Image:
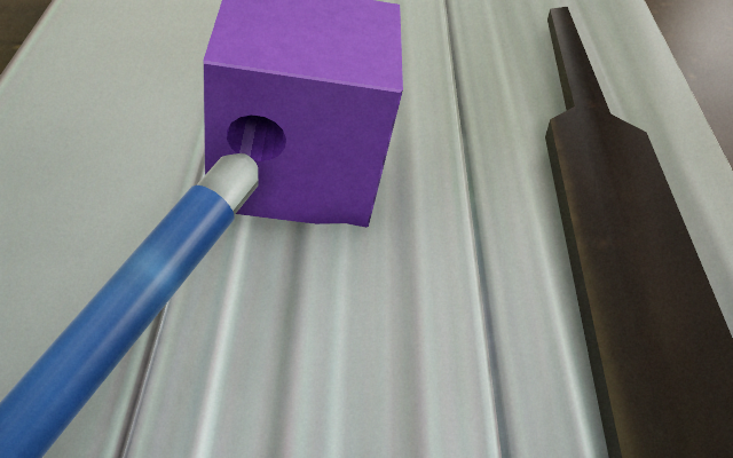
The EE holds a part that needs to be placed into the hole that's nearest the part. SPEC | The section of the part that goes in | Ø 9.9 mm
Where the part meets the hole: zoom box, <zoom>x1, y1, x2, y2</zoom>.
<zoom>150, 40, 420, 310</zoom>
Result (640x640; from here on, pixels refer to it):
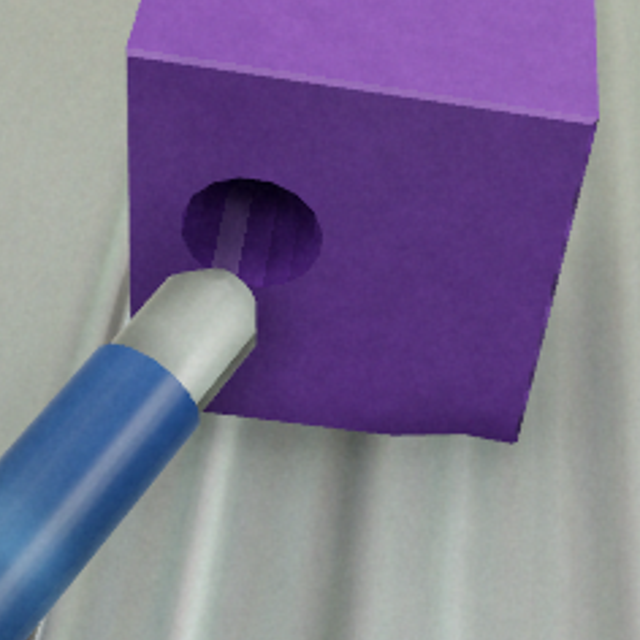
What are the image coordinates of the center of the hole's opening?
(251, 234)
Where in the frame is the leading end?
(229, 291)
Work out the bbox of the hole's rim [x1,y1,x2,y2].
[181, 177, 322, 287]
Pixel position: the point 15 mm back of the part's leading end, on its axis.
(124, 416)
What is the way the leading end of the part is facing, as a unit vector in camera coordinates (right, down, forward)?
[0.46, -0.71, 0.54]
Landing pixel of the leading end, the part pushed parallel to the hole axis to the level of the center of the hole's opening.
(249, 196)
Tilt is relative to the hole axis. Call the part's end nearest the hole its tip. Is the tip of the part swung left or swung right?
It's swung right.
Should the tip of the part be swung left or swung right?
It should be swung left.
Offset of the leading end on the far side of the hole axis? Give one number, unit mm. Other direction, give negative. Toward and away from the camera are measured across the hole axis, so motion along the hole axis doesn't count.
-4
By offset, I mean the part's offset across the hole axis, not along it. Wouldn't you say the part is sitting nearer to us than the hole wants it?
Yes
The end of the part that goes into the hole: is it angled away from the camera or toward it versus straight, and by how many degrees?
Toward the camera, 12°
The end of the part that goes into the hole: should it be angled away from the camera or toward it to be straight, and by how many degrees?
Away from the camera, 12°
